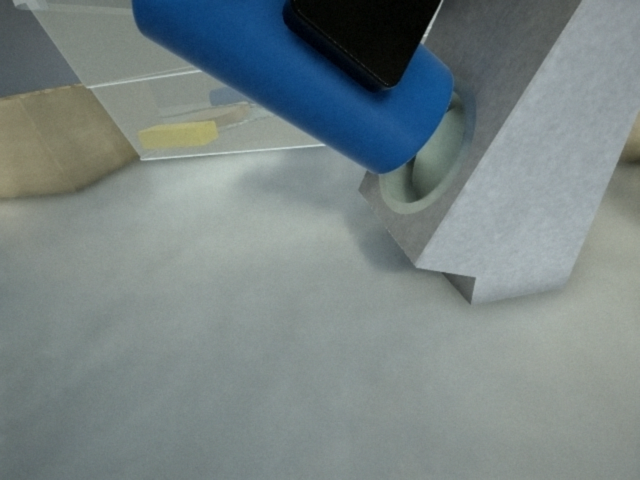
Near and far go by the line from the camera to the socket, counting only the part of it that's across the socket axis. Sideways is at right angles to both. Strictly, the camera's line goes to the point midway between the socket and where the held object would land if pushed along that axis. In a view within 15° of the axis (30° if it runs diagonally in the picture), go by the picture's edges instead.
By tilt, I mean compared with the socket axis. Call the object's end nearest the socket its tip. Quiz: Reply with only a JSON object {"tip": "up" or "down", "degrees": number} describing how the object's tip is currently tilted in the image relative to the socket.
{"tip": "down", "degrees": 12}
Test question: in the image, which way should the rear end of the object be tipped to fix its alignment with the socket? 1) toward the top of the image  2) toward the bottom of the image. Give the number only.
2
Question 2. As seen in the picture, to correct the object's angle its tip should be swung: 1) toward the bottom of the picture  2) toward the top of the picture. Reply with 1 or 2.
2
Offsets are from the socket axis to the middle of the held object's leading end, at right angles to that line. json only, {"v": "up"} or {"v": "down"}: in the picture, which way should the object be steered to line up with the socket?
{"v": "down"}
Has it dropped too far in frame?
No
